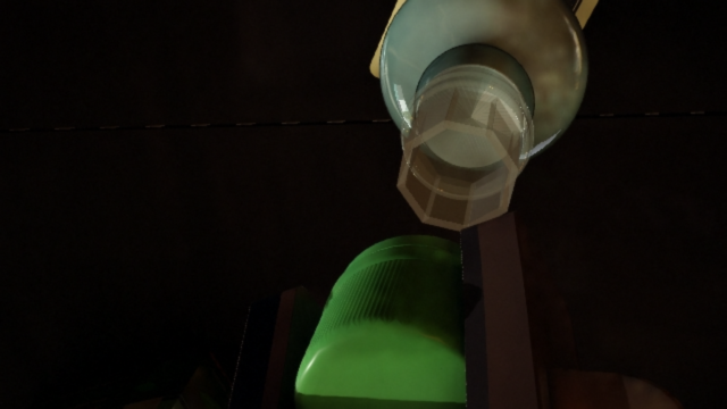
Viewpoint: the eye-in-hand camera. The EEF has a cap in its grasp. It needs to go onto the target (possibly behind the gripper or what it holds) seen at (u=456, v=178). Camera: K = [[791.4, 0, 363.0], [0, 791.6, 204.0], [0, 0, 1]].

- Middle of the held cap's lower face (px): [422, 314]
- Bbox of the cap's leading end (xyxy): [335, 233, 512, 388]
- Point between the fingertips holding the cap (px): [411, 301]
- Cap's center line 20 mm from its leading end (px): [400, 403]
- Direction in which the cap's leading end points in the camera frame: [0.19, -0.40, 0.90]
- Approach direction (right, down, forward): [0.20, -0.41, 0.89]
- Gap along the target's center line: 30 mm
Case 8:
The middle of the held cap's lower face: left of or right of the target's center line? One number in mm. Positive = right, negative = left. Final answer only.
0
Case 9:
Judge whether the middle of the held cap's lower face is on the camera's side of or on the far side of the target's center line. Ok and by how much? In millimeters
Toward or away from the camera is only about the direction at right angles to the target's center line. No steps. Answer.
Far side, 9 mm
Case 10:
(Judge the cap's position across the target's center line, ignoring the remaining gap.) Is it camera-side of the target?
No.
